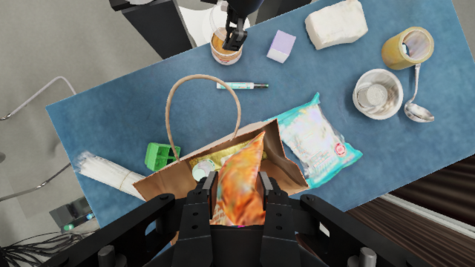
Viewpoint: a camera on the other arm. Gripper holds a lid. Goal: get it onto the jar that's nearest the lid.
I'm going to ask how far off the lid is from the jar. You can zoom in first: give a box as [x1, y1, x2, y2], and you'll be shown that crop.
[170, 0, 270, 100]
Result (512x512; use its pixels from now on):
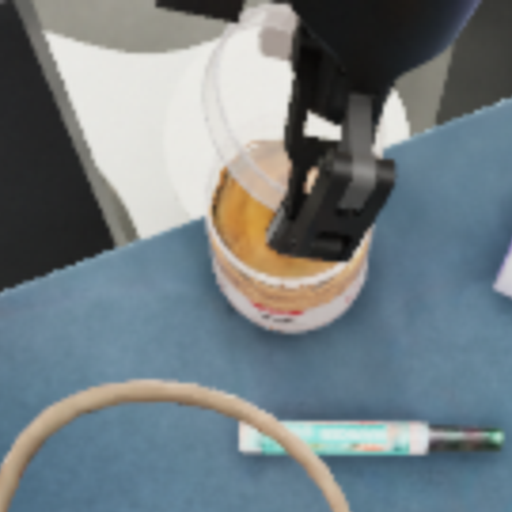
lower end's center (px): (289, 123)
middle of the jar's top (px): (289, 196)
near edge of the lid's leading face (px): (291, 217)
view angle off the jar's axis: 28°
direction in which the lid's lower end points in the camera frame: [-0.49, -0.01, 0.87]
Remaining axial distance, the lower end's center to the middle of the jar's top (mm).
Unclear from this far: roughly 5 to 54 mm. A closer look would help.
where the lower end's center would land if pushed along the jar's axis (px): (290, 153)
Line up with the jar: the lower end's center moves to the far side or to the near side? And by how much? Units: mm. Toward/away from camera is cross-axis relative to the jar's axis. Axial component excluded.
near side, 20.6 mm
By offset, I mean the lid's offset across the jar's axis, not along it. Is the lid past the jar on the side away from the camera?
Yes
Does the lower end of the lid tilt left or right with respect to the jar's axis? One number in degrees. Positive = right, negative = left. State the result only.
-27
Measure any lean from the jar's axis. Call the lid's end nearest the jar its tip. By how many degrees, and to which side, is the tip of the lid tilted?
27° to the left
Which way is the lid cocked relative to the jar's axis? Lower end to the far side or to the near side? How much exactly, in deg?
far side, 1°
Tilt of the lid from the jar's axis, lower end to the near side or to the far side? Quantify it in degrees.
far side, 1°
